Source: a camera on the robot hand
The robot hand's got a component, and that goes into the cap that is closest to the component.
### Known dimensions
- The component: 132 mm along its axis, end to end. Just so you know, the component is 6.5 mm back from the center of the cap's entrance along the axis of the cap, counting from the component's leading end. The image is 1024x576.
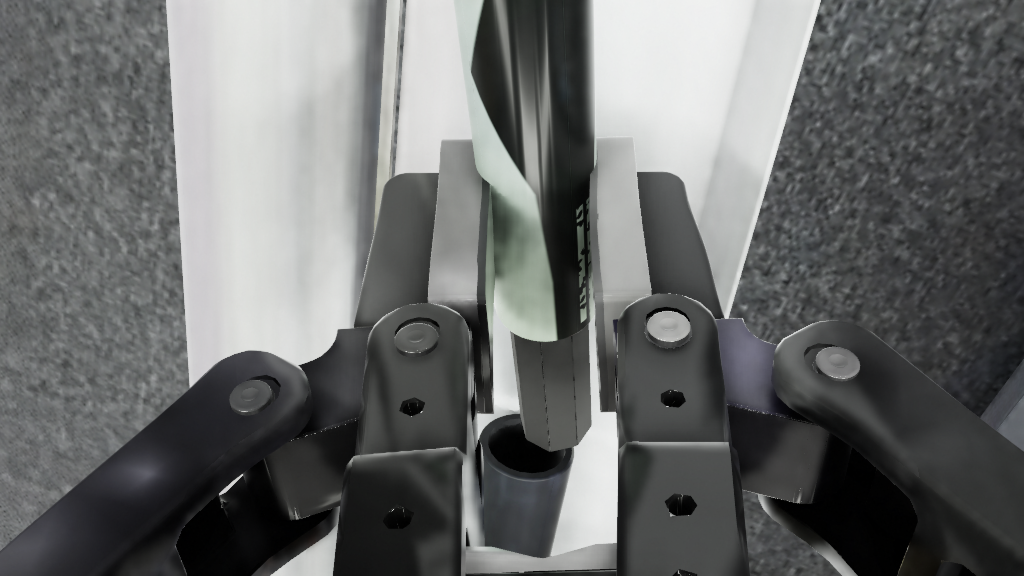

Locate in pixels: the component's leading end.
(555, 420)
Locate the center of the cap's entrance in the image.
(526, 445)
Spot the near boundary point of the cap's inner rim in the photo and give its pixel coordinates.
(521, 472)
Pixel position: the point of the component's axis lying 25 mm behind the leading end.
(550, 343)
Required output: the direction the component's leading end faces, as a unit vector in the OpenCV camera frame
[0.07, 0.64, 0.77]
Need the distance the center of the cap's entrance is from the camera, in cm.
21.7 cm
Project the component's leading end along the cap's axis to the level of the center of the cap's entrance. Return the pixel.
(551, 445)
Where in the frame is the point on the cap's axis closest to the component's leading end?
(531, 420)
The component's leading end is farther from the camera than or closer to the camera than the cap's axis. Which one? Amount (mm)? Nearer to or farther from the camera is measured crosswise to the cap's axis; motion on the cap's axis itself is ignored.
1.1 mm farther
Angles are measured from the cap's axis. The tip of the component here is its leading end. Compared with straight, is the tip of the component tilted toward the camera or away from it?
The tip is tilted 17° away from the camera.
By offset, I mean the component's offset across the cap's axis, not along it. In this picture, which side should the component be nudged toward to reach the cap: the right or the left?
It should be nudged toward the left.
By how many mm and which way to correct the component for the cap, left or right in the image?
4.6 mm left
